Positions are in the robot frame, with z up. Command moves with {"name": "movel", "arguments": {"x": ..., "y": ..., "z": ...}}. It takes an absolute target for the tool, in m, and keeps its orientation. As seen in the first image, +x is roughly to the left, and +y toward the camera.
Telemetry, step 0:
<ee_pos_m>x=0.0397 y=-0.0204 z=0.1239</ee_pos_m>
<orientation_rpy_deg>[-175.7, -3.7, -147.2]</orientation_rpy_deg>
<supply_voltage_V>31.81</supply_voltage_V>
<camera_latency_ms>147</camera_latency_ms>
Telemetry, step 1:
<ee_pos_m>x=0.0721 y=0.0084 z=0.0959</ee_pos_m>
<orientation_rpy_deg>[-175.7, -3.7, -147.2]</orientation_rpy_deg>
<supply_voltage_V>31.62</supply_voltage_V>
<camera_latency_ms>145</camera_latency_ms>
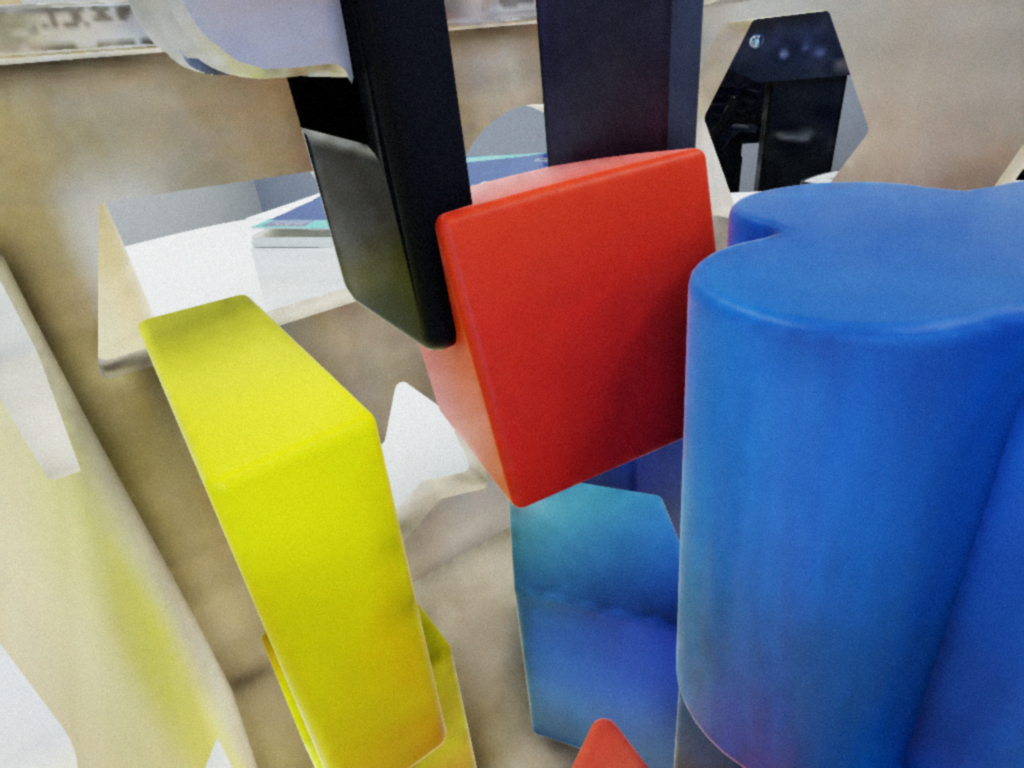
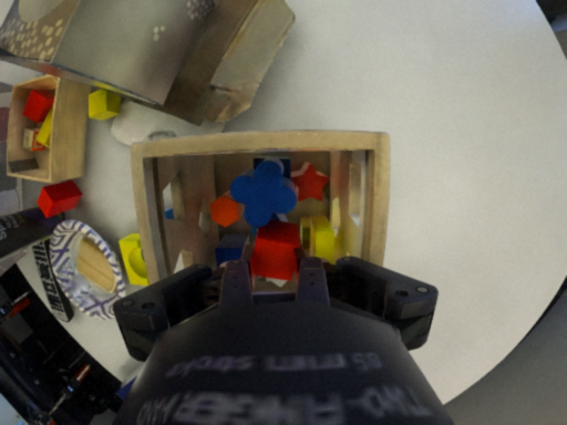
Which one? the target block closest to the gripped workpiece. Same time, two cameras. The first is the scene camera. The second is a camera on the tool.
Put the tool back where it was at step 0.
{"name": "movel", "arguments": {"x": 0.0397, "y": -0.0204, "z": 0.1239}}
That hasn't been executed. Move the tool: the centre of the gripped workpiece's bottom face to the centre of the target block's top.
{"name": "movel", "arguments": {"x": 0.0689, "y": 0.0008, "z": 0.0660}}
